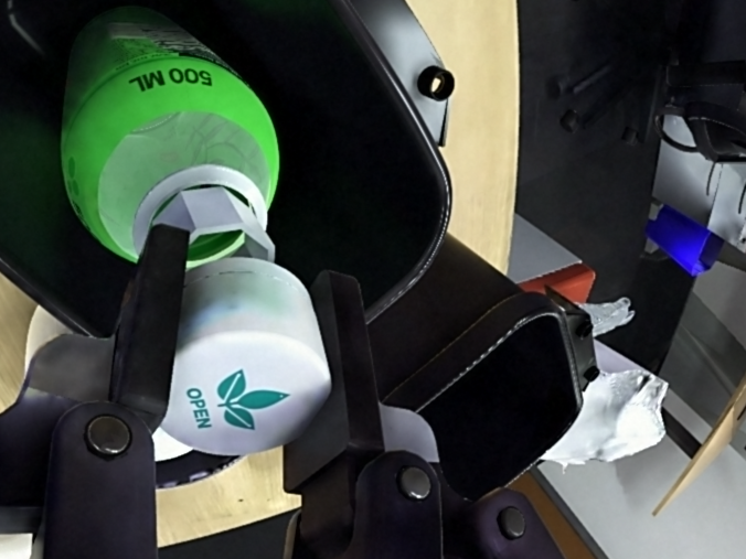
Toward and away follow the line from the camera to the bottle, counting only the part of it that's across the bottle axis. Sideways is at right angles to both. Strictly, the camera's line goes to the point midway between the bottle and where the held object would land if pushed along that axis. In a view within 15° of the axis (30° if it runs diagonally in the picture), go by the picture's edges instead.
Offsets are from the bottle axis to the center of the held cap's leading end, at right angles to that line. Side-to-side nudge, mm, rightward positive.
1.4 mm
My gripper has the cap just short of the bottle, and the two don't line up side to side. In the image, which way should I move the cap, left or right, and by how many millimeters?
Right, 1.4 mm
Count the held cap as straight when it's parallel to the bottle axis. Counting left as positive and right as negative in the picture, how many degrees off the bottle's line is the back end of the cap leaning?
11°
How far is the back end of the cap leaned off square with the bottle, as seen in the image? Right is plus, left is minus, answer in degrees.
-11°
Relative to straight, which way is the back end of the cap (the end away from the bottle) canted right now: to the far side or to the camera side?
Camera side
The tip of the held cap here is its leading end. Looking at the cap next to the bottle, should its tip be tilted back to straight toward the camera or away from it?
Its tip should be tilted back toward the camera.
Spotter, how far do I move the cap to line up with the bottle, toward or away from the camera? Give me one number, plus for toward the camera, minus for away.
+2.4 mm
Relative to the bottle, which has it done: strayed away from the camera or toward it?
away
